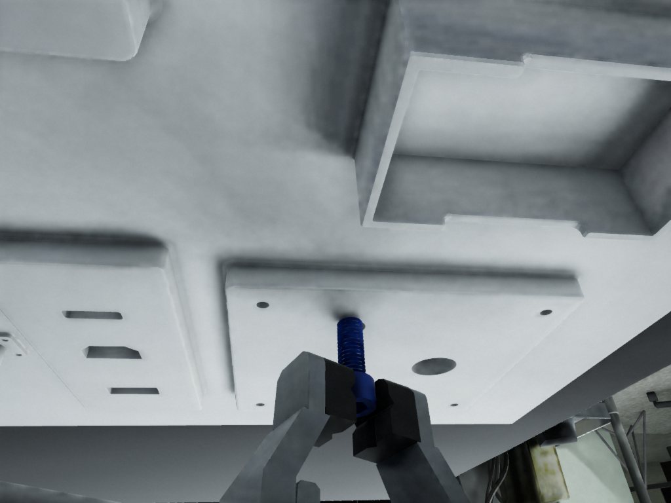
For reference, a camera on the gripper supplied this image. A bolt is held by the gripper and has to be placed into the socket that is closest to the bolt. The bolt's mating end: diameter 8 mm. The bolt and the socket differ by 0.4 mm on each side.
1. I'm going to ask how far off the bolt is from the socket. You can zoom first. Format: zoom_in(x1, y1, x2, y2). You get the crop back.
zoom_in(270, 260, 420, 410)
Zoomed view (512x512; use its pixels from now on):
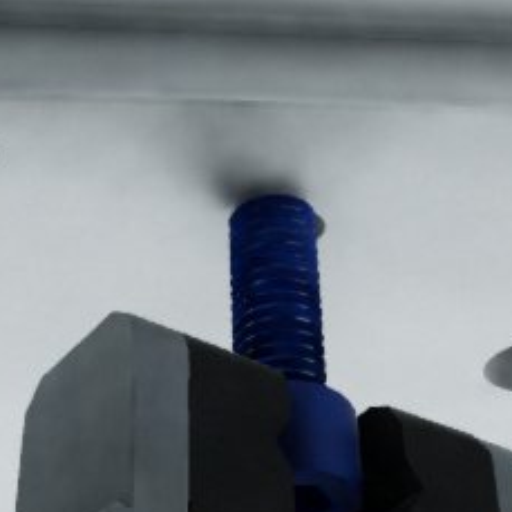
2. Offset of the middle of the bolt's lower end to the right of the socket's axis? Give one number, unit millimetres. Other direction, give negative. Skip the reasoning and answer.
-0.5
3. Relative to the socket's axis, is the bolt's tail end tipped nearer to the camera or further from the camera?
Nearer
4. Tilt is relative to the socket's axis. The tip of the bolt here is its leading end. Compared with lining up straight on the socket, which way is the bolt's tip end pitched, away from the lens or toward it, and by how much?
Away from the lens, 8°
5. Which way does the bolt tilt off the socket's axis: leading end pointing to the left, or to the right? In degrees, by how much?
1° right
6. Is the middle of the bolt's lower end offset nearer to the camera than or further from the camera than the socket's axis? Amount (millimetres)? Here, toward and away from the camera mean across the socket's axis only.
5.6 mm nearer
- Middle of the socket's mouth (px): (278, 230)
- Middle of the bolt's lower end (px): (271, 217)
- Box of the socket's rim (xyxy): [232, 208, 324, 250]
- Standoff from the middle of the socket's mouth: 1.5 mm
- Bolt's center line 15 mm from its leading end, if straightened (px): (282, 371)
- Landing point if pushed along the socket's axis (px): (271, 203)
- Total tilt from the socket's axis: 8°
